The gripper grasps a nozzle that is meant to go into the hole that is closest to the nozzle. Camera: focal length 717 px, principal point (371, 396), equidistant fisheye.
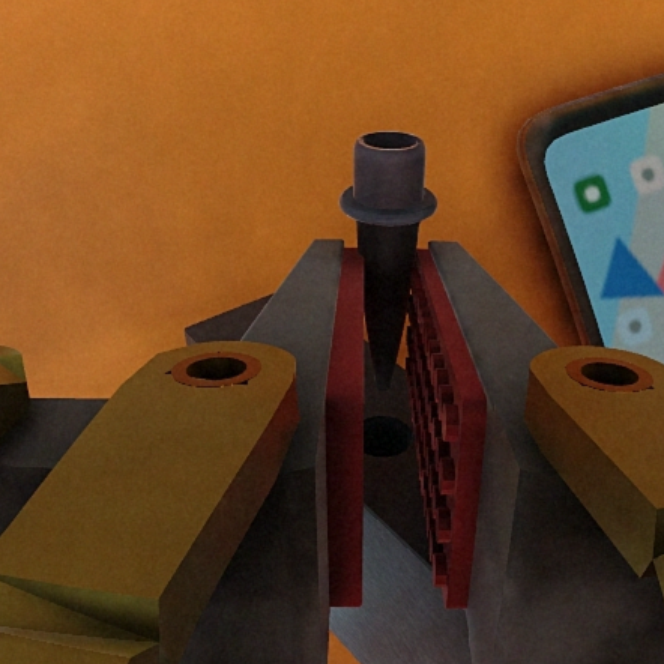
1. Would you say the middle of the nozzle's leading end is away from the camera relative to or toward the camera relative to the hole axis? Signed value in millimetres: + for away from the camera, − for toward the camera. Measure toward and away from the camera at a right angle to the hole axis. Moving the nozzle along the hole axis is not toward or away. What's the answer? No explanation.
5
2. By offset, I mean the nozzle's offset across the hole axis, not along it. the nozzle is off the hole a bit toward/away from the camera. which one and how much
away, 5 mm
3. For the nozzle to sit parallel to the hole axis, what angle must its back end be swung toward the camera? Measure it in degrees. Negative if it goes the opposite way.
1.1
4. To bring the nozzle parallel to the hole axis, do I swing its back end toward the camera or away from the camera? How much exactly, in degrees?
Toward, 1.1 degrees
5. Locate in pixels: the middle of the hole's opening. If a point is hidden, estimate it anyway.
(382, 435)
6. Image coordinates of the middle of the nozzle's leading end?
(383, 388)
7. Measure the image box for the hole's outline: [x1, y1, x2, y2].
[351, 415, 412, 457]
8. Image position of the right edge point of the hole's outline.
(413, 436)
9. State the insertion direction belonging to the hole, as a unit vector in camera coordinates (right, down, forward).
[-0.01, 0.77, 0.63]
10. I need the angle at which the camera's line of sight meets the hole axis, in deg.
47.6 degrees
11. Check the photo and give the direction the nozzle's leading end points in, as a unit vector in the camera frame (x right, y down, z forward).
[-0.01, 0.79, 0.62]
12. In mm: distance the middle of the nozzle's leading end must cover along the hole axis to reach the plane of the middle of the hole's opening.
6 mm
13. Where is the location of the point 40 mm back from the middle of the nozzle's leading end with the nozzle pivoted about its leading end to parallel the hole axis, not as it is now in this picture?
(389, 154)
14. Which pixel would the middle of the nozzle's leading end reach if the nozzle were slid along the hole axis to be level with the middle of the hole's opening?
(382, 413)
